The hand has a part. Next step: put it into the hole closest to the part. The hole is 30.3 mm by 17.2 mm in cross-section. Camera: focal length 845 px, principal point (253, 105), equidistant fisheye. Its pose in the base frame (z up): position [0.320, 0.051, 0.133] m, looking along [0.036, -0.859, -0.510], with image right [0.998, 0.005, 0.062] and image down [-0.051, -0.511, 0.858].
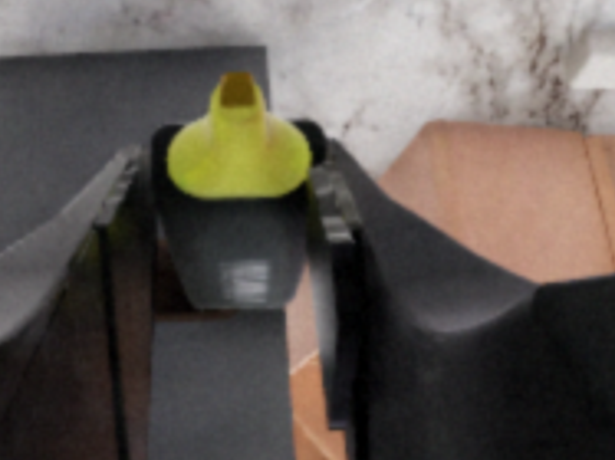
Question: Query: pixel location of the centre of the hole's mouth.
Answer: (163, 279)

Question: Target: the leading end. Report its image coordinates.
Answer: (241, 285)

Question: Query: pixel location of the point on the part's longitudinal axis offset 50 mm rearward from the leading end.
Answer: (239, 211)

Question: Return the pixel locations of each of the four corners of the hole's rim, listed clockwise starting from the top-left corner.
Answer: (101, 248), (225, 244), (228, 312), (99, 315)

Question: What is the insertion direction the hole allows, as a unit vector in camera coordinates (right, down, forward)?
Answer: [0.00, 0.51, 0.86]

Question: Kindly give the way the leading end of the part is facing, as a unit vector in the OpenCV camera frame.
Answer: [-0.01, 0.46, 0.89]

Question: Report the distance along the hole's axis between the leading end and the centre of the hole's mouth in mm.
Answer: 0.3 mm

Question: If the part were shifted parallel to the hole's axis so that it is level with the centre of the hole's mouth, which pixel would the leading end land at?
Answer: (241, 285)

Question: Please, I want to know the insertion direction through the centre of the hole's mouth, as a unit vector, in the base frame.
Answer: [0.00, -1.00, 0.00]

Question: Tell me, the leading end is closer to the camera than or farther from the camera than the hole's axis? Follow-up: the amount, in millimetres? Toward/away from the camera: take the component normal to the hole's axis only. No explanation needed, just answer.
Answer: Closer, 4.3 mm

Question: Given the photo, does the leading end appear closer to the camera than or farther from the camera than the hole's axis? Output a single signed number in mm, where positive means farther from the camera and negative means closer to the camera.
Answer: -4.3

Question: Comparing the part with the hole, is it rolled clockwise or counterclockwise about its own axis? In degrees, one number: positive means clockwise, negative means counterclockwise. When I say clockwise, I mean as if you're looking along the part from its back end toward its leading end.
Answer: 0

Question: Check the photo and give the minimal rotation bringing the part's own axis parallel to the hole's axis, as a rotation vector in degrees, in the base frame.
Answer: [-3, 0, 0]

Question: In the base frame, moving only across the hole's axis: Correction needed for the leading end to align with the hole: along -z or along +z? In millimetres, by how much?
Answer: -z, 2.3 mm

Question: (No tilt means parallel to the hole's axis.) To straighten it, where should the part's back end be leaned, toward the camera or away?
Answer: It should be leaned away from the camera.

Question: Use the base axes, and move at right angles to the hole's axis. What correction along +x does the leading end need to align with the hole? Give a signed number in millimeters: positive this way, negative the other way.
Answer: -18.5

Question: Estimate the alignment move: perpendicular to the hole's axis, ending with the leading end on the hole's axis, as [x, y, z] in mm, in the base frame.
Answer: [-18.5, 0.0, -2.3]

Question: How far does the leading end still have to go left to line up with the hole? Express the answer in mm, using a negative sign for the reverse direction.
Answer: 18.1

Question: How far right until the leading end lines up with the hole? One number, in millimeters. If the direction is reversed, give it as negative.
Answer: -18.1

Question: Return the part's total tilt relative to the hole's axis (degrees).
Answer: 3 deg
